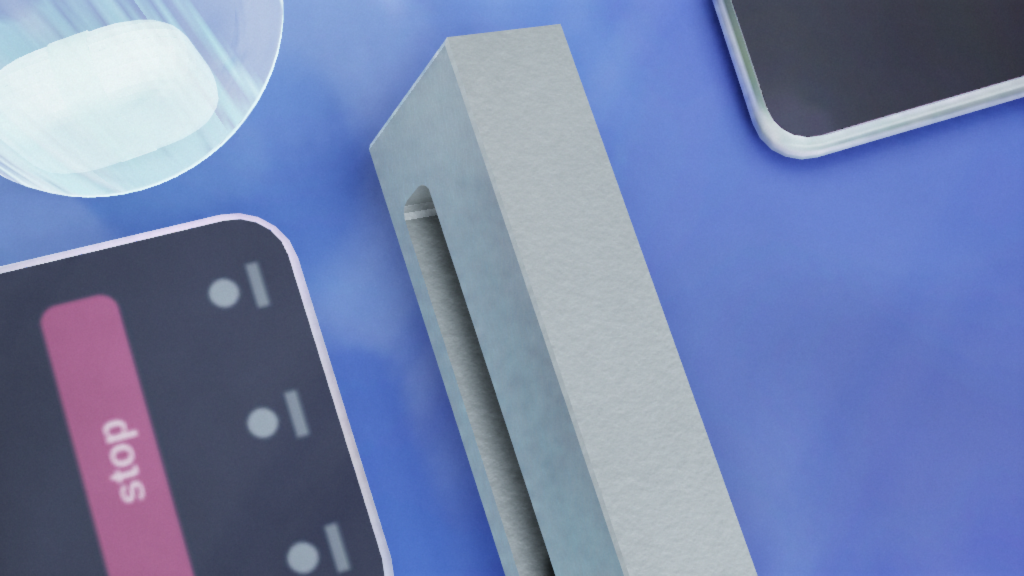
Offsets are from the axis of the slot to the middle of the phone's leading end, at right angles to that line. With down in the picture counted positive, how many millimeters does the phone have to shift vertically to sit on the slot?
3 mm

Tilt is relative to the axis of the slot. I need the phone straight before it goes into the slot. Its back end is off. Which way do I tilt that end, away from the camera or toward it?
Toward the camera.

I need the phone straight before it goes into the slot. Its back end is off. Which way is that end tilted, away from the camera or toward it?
Away from the camera.

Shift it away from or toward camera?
Away

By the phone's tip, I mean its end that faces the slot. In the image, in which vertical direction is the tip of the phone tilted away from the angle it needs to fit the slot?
Up

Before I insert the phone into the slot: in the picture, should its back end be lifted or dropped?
Lifted

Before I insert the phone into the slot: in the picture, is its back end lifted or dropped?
Dropped
